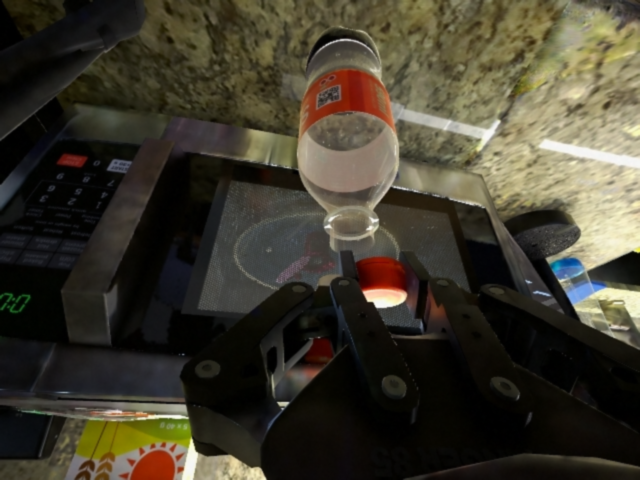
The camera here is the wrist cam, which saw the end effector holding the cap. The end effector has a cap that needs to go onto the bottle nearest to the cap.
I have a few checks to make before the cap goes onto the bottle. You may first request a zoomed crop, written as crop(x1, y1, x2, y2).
crop(290, 170, 450, 330)
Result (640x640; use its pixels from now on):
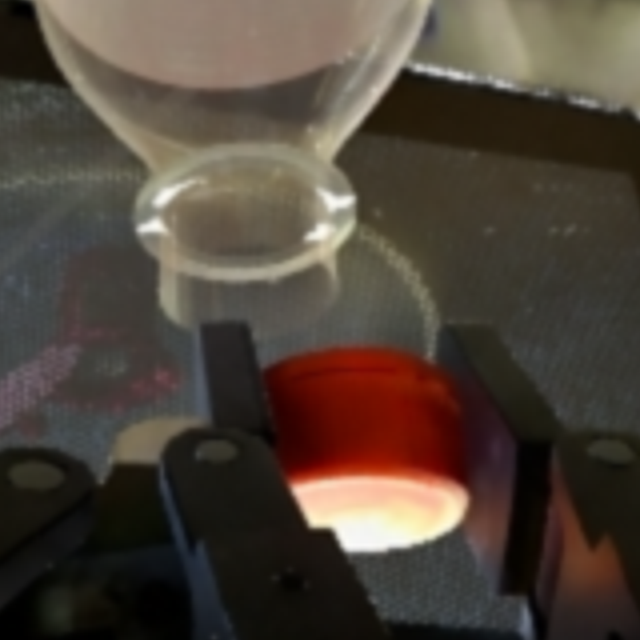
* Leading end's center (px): (346, 400)
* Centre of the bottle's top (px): (244, 222)
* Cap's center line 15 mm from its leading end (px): (355, 503)
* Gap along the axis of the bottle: 28.1 mm
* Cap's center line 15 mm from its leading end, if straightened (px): (357, 502)
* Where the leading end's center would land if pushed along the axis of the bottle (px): (329, 234)
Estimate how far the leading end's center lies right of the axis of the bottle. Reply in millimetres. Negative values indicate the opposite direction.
12.5
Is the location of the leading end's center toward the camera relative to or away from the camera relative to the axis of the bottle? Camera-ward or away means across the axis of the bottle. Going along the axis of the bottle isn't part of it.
Away
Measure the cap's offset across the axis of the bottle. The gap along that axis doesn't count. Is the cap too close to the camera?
No.
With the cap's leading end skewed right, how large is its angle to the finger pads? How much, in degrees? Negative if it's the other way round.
1
